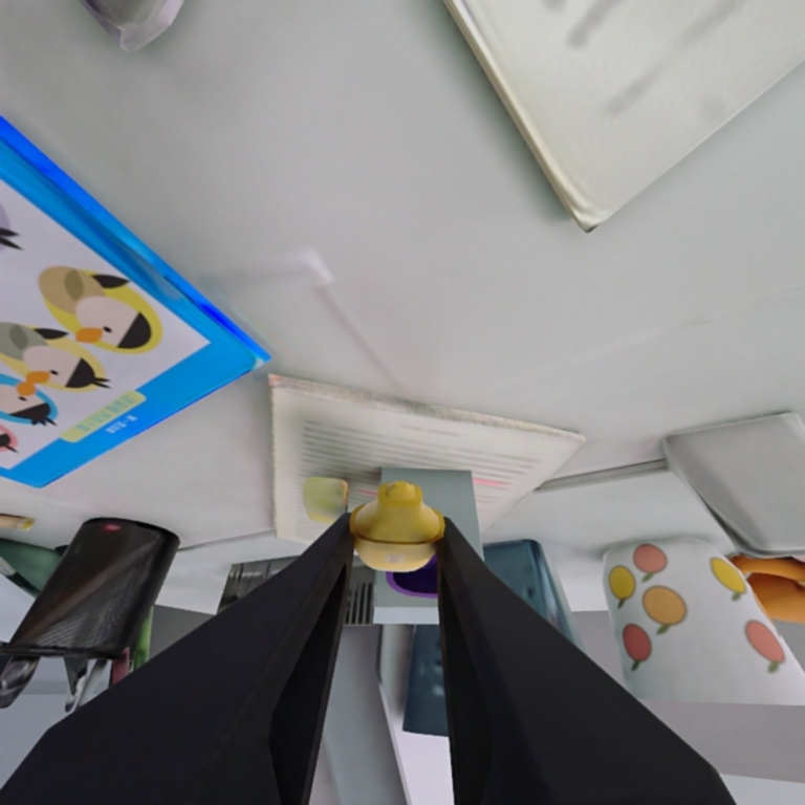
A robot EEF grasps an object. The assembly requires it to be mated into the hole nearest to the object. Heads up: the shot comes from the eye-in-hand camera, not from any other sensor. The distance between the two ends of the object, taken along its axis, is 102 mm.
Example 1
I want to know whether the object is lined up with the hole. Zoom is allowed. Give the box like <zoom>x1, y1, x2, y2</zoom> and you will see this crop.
<zoom>300, 410, 530, 640</zoom>
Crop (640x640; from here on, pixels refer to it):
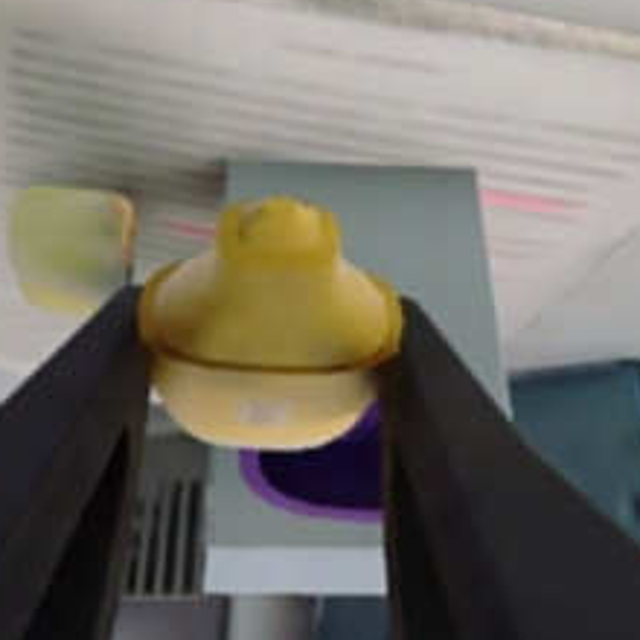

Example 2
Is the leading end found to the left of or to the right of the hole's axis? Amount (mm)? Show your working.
Leading end at (261, 408), hole at (357, 449)
Gap along the axis ≈ 9.5 mm
Pushed straight in, it lands at (257, 424)
Its miss has a component of 99.3 px to the left
Scale that way ≈ 6.07 px/mm
Offset = 99.3 / 6.07 = 16.4 mm
=> left, 16.4 mm

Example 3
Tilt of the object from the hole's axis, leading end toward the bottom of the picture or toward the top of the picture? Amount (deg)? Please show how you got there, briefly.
Leading end at (261, 408)
50 mm back along its center line: (267, 350)
If it were straight, that would be at (287, 290)
The difference has a component of 58.9 px toward the bottom of the picture
At about 8.79 px/mm, that's 58.9 / 8.79 = 6.7 mm
Its tail end leans asin(6.7 / 50) = 8° that way, so its leading end points toward the top of the picture
=> up, 8°

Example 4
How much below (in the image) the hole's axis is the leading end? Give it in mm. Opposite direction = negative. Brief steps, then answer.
Leading end at (261, 408), hole at (357, 449)
Gap along the axis ≈ 9.5 mm
Pushed straight in, it lands at (257, 424)
Its miss has a component of 23.3 px toward the top of the picture
Scale that way ≈ 6.59 px/mm
Offset = 23.3 / 6.59 = 3.5 mm
=> -3.5

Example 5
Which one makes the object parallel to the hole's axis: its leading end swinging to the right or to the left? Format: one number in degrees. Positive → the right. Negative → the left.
-3

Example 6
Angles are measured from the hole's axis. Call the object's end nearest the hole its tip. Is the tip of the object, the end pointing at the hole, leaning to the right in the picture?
Yes

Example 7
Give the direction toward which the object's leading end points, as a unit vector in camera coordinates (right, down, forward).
[-0.03, 0.52, 0.86]
